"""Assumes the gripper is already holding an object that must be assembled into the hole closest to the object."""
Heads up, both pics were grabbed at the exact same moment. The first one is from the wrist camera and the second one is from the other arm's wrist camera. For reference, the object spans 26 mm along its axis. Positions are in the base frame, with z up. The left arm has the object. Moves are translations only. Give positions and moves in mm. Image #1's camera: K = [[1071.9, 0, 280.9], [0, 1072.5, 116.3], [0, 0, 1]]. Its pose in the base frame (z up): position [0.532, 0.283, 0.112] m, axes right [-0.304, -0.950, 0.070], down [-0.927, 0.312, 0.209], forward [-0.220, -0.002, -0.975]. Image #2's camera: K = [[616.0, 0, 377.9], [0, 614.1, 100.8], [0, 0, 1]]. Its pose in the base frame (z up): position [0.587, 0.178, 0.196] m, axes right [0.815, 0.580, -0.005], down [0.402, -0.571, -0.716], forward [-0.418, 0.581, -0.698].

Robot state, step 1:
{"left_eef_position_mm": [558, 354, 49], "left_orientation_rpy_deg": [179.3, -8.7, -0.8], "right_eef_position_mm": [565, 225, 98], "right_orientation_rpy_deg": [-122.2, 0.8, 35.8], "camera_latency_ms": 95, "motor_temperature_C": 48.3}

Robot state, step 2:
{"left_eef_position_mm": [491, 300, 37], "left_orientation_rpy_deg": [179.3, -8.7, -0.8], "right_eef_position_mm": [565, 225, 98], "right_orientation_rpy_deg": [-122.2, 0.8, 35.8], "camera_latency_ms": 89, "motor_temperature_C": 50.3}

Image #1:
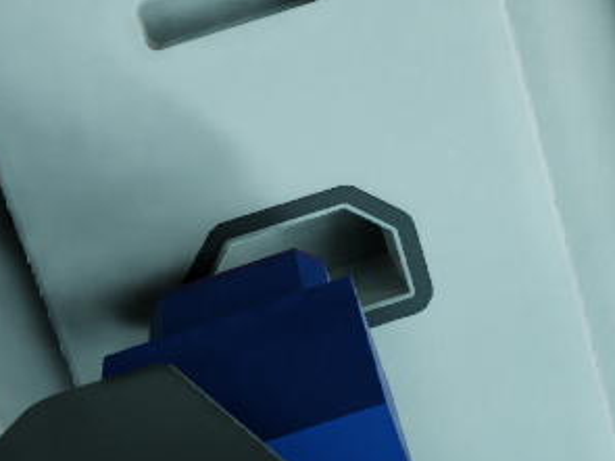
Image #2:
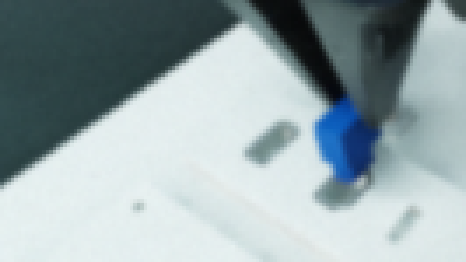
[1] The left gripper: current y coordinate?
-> 300
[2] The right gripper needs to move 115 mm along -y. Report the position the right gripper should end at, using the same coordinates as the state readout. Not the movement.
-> [565, 110, 98]
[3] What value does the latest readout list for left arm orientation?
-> [179.3, -8.7, -0.8]
